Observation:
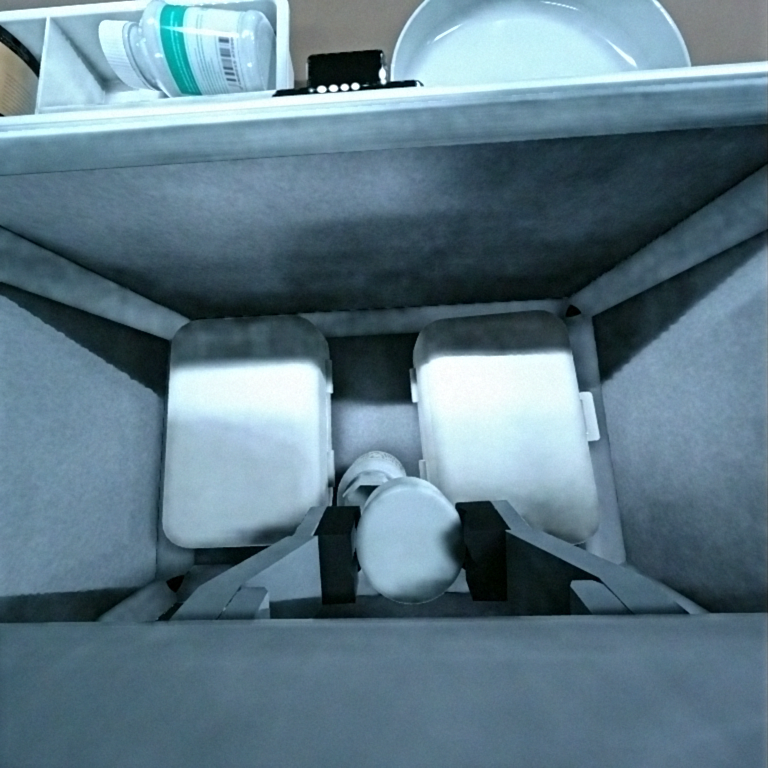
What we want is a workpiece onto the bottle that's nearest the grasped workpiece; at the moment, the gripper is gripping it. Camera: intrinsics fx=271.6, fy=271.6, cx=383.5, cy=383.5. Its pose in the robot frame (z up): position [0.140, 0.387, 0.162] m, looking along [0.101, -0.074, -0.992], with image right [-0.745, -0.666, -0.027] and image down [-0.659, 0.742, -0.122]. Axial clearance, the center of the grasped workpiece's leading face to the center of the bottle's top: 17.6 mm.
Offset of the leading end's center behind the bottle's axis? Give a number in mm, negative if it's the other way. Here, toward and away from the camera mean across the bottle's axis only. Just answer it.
-2.5
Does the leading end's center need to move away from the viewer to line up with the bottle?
Yes
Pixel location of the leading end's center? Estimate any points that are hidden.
(407, 525)
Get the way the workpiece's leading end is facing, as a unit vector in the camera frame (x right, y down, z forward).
[0.02, 0.19, 0.98]
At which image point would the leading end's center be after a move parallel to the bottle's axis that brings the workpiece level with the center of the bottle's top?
(404, 507)
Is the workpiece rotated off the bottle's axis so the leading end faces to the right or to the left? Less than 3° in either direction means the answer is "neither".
neither
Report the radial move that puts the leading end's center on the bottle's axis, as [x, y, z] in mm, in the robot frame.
[8.4, 10.1, 0.0]
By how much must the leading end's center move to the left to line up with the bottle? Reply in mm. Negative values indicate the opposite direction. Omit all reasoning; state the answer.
12.9
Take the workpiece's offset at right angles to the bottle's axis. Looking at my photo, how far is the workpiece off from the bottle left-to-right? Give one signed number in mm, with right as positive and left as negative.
+12.9 mm
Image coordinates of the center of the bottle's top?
(370, 512)
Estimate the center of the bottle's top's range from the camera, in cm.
11.4 cm
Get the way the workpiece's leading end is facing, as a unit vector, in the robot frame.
[-0.04, 0.05, -1.00]
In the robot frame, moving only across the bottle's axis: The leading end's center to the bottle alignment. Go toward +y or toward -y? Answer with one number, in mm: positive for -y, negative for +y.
-10.1
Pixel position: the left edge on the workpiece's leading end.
(360, 522)
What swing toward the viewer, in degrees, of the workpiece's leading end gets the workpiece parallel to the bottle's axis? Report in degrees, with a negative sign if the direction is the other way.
4
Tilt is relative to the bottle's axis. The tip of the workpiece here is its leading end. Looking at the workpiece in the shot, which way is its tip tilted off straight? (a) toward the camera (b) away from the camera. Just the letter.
b
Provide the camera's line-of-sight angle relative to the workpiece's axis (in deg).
17°
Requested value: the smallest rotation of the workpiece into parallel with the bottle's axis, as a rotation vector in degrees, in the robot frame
[-3, -2, 0]
